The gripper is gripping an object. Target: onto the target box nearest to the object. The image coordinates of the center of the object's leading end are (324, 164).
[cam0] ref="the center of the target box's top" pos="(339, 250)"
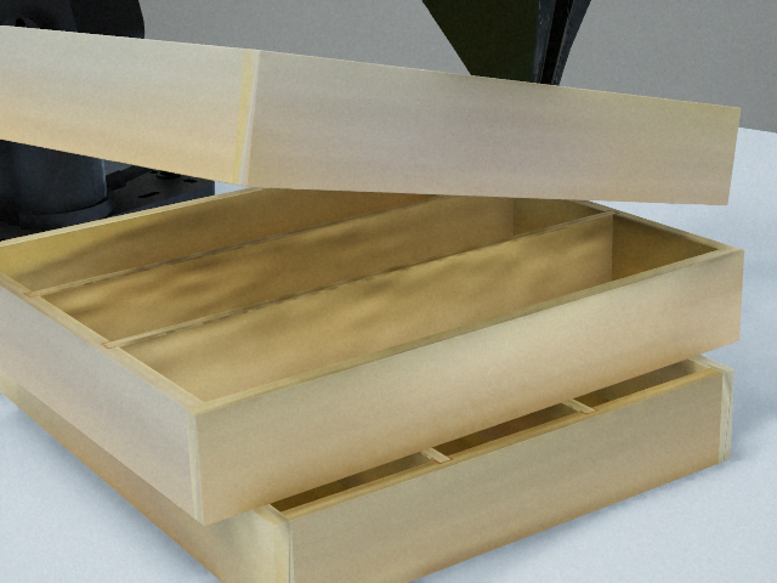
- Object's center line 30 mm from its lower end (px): (332, 88)
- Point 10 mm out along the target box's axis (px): (338, 227)
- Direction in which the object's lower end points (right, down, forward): [-0.11, 0.99, 0.13]
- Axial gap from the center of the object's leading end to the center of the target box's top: 39.9 mm
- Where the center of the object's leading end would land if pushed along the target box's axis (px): (328, 259)
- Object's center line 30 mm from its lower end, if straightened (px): (321, 89)
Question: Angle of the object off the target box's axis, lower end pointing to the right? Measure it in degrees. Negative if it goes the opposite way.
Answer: -8
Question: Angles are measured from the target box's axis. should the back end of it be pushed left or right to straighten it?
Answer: left
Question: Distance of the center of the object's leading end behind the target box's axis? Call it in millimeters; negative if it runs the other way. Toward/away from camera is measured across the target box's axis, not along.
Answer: -10.6
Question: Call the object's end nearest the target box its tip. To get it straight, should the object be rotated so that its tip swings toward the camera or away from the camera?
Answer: Away from the camera
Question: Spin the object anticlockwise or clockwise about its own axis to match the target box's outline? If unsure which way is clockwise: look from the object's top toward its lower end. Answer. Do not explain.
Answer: Clockwise
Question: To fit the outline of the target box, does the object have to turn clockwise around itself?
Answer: Yes
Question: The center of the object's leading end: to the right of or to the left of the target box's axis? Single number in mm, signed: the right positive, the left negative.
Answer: -4.4
